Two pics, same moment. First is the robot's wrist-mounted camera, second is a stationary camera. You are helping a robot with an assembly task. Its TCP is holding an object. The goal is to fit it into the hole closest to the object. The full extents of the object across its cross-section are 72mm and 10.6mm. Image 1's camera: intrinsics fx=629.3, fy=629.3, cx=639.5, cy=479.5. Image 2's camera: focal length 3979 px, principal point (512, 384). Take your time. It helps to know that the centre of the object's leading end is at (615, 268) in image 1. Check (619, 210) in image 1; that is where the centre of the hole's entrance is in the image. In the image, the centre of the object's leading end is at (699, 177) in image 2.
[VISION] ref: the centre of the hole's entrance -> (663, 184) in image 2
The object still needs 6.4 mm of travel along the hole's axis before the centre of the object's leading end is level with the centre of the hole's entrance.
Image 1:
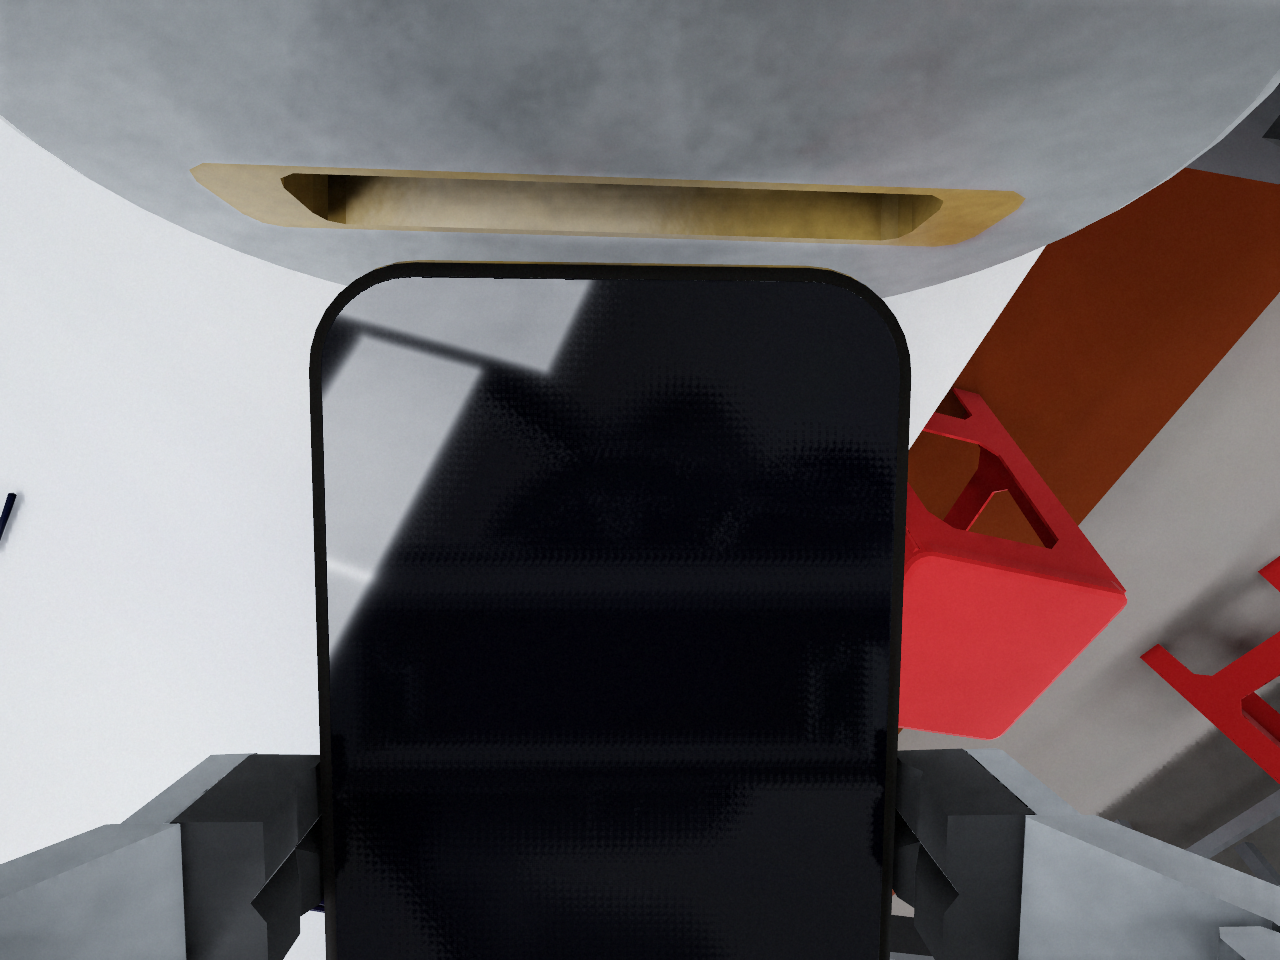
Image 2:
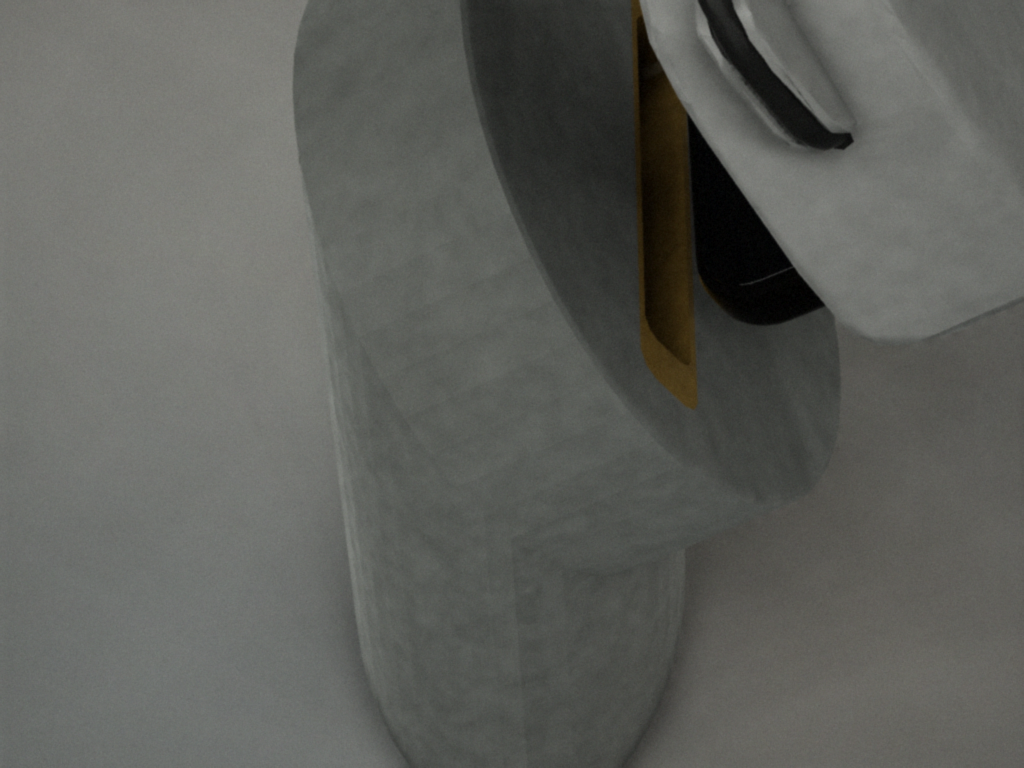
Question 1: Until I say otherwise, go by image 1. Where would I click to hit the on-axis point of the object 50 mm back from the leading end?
(613, 667)

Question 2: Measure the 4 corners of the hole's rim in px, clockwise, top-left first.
(265, 172), (956, 195), (899, 241), (325, 223)

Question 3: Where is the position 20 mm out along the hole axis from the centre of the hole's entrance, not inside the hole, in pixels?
(617, 377)

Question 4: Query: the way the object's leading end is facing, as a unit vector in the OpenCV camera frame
[0.01, -1.00, -0.07]

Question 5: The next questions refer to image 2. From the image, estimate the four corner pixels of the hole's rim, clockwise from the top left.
(636, 7), (679, 52), (691, 372), (645, 328)

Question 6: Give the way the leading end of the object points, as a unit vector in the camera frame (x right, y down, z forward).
[-0.85, 0.35, 0.40]

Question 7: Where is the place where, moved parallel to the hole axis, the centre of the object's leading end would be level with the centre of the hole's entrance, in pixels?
(668, 191)

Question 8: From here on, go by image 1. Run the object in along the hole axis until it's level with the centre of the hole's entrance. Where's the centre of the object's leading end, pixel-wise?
(615, 215)

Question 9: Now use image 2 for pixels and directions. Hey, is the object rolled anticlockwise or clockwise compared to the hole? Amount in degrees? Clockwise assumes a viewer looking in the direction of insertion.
anticlockwise, 1°

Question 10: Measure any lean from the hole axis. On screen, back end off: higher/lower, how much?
Lower, 2°

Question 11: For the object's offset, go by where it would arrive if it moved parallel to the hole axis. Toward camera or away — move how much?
1 mm toward the camera.

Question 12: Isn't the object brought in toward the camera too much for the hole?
No

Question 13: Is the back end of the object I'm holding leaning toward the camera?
No.

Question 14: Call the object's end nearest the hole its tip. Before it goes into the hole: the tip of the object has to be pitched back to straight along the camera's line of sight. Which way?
Away from the lens

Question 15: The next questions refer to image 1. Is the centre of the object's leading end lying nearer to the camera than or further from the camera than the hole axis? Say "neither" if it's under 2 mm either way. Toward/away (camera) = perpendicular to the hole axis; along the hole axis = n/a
neither

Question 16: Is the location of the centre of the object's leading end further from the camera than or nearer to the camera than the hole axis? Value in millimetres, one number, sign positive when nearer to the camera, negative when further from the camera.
-2
